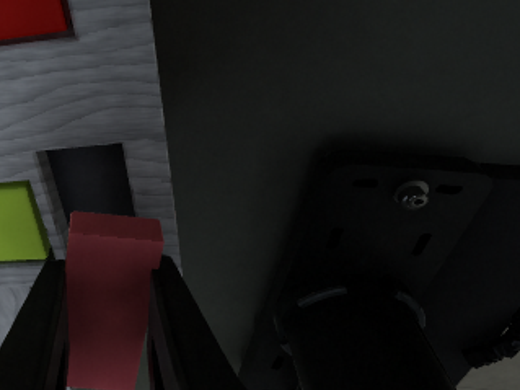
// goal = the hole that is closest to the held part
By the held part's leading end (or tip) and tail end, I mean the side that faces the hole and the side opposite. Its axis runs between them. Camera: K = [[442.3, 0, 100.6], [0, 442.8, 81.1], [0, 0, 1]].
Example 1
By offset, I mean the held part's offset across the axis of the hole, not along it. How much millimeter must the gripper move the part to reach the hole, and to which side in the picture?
3.8 mm to the left

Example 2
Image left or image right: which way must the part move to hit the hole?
Image left

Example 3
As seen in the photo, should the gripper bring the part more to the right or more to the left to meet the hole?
It should bring it more to the left.

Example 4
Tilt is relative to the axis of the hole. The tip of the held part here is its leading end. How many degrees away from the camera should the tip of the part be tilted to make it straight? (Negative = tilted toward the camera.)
-11°

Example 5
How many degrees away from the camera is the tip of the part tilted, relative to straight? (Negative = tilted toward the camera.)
11°

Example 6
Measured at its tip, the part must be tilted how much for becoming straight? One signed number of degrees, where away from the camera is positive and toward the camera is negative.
-11°

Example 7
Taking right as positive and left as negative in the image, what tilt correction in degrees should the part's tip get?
3°

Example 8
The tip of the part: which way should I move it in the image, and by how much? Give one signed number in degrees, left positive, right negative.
-3°

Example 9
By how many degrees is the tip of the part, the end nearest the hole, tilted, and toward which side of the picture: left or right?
3° to the left

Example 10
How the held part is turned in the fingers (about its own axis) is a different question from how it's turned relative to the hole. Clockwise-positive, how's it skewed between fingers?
+7°

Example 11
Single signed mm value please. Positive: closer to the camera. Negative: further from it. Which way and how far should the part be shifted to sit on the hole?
2.5

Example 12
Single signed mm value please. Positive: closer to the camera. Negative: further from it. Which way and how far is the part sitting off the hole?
-2.5

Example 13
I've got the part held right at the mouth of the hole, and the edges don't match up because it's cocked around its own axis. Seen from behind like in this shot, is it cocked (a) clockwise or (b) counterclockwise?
a

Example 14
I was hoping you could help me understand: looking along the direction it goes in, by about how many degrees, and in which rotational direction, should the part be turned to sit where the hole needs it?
16° counterclockwise

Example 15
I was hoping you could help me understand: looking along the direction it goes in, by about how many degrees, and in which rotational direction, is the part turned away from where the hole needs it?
16° clockwise
